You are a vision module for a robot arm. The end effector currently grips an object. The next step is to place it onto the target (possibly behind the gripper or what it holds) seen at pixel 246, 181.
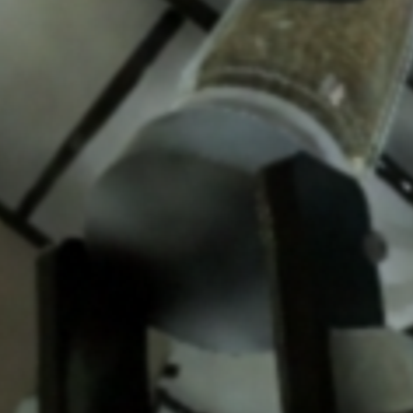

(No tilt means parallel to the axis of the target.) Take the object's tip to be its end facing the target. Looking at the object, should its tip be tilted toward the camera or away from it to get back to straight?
toward
